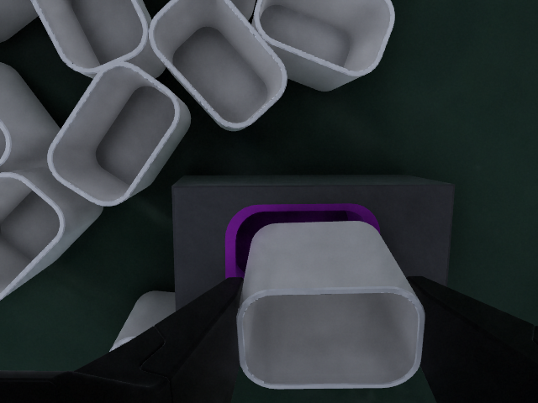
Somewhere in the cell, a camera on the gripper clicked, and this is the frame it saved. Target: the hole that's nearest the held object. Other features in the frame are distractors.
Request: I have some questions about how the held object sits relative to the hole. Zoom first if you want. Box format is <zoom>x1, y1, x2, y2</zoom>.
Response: <zoom>180, 140, 430, 390</zoom>
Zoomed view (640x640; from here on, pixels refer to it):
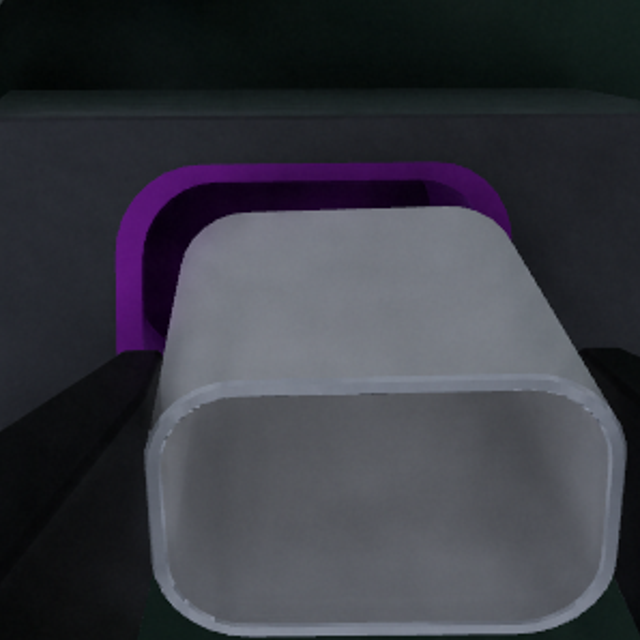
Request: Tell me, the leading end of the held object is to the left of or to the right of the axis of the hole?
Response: Right
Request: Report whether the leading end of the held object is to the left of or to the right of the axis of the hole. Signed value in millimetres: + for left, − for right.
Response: -3
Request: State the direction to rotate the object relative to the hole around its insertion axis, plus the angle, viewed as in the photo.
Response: clockwise, 3°
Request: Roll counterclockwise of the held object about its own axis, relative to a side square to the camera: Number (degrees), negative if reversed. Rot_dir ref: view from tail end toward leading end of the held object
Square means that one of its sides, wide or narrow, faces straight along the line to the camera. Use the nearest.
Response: -8
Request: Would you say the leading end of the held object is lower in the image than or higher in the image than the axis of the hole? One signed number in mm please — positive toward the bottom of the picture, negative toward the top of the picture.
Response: 0
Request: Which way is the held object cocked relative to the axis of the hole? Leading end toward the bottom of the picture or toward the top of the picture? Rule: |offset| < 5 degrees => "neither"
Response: Up
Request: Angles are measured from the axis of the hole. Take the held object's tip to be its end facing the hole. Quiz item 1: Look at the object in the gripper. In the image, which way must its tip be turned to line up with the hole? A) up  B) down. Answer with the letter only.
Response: B
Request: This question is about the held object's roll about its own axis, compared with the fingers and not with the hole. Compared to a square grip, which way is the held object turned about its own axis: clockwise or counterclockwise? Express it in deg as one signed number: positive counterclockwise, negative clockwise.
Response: 1
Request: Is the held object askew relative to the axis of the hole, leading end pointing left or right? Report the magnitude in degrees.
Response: Right, 8 degrees
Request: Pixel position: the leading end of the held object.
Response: (347, 306)
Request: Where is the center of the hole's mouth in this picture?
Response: (317, 296)
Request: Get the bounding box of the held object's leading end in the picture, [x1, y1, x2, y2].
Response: [182, 203, 515, 401]
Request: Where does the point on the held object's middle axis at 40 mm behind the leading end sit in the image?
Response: (380, 500)
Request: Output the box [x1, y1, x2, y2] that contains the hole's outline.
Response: [142, 179, 486, 411]
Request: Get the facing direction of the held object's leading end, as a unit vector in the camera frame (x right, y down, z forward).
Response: [0.04, -0.30, 0.95]
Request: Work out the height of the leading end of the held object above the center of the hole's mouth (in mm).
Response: 5 mm
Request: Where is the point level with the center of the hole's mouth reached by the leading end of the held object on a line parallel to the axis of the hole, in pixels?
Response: (338, 294)
